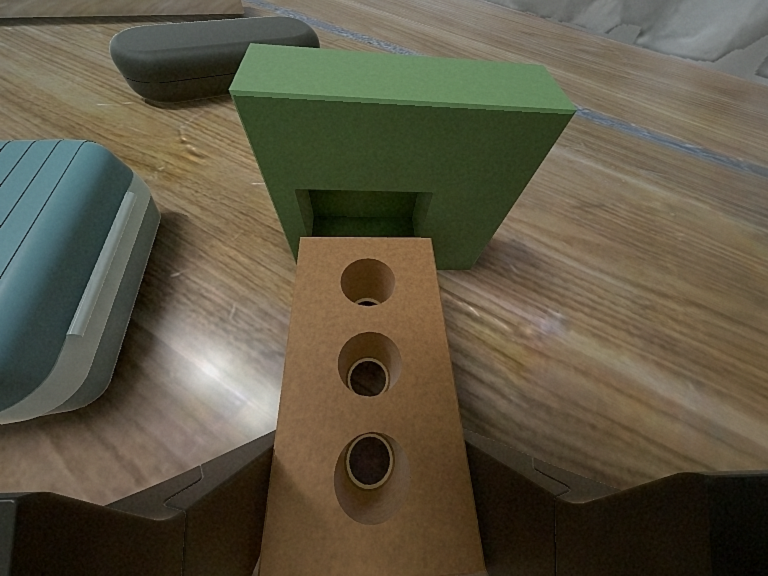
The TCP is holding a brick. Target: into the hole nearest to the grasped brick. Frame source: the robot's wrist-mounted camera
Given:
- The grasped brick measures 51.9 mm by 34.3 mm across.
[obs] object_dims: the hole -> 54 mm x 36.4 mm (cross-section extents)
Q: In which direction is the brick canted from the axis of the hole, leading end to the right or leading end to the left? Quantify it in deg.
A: 0 degrees
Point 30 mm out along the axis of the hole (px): [366, 281]
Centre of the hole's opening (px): [364, 223]
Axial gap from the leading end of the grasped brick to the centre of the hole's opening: 14.1 mm
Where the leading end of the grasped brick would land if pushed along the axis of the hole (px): [366, 236]
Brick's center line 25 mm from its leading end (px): [367, 311]
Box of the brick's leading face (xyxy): [300, 235, 431, 279]
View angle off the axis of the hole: 47 degrees
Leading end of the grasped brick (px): [366, 260]
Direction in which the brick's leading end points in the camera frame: [-0.05, -0.89, 0.46]

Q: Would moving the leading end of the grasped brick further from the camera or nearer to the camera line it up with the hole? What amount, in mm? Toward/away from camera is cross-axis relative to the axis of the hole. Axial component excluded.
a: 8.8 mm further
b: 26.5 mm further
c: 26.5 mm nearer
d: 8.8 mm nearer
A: d

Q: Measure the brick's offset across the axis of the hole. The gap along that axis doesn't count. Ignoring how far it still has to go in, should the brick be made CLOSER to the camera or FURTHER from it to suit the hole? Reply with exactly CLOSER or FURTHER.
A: CLOSER

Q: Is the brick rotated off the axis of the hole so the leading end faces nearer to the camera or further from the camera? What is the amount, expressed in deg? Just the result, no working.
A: 1 degree nearer
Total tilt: 1 degree
